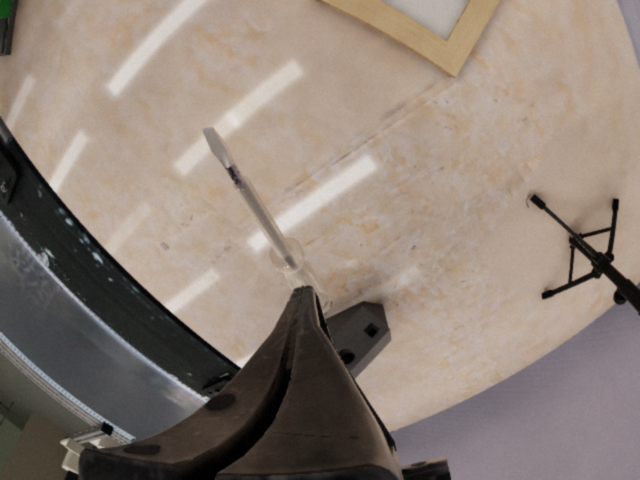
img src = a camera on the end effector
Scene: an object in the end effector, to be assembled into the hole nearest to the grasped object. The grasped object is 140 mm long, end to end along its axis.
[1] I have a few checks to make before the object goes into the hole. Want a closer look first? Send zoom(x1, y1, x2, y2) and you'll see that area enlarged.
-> zoom(240, 240, 390, 390)
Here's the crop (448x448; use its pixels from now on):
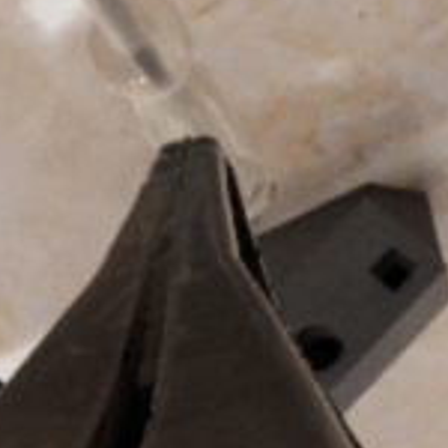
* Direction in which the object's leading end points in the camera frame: [0.19, 0.47, 0.86]
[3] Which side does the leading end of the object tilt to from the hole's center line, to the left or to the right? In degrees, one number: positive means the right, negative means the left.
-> -2
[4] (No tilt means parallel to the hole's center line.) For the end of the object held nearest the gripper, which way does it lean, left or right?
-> right
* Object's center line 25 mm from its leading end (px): [214, 158]
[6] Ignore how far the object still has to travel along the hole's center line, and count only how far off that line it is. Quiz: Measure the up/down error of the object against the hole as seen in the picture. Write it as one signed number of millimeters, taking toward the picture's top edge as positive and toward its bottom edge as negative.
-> +3.3 mm
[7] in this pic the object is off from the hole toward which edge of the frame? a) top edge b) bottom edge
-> a
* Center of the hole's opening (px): [316, 347]
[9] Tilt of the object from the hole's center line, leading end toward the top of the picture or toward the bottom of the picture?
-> Up
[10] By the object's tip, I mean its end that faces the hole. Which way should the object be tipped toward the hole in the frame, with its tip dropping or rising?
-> dropping
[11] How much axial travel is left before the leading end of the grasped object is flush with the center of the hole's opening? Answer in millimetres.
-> Unclear from this far: about 104 to 136 mm. A closer look would help.
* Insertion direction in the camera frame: [0.24, 0.55, 0.80]
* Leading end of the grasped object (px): [241, 198]
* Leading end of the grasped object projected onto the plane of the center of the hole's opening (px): [331, 336]
